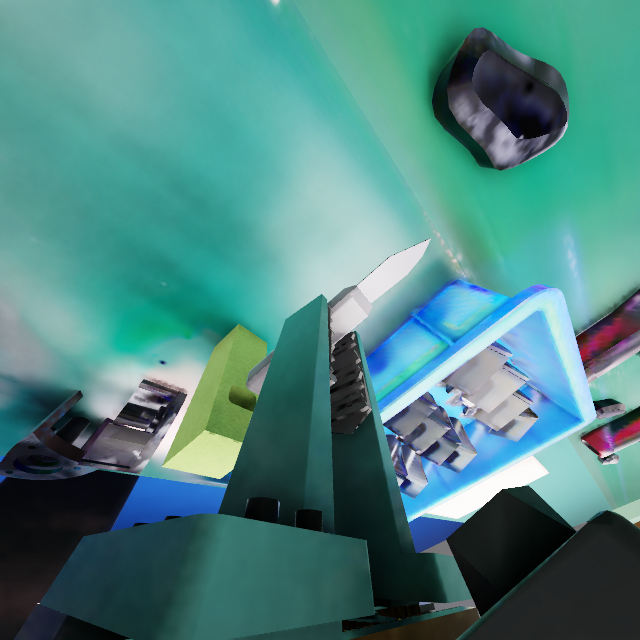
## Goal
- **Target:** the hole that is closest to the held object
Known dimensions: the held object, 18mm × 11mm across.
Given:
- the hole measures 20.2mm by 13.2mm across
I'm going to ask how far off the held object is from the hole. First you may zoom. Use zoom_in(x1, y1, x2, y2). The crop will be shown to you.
zoom_in(180, 340, 310, 470)
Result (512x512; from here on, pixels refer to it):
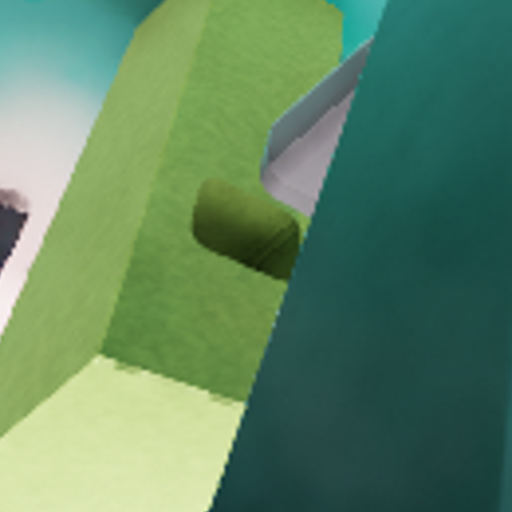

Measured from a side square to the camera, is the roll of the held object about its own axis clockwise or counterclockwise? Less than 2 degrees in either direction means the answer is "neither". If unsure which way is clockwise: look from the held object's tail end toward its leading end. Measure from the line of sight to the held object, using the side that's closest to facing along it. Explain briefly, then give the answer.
Across its leading end, its midline runs from (255, 164) to (342, 212)
Square to the camera, that would run from (265, 146) to (335, 232)
So it's rolled about 33° counterclockwise
Final answer: counterclockwise

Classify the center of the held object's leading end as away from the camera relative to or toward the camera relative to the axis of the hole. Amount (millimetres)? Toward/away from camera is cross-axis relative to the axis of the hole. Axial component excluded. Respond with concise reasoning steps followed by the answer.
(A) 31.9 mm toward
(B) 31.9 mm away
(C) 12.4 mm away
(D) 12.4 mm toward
Leading end at (300, 189), hole at (249, 229)
Gap along the axis ≈ 21.5 mm
Pushed straight in, it lands at (201, 272)
Its miss has a component of 64.2 px toward the camera
Scale that way ≈ 5.19 px/mm
Offset = 64.2 / 5.19 = 12.4 mm
Final answer: D
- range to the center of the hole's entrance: 14.2 cm
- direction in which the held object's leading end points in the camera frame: [-0.75, 0.65, 0.14]
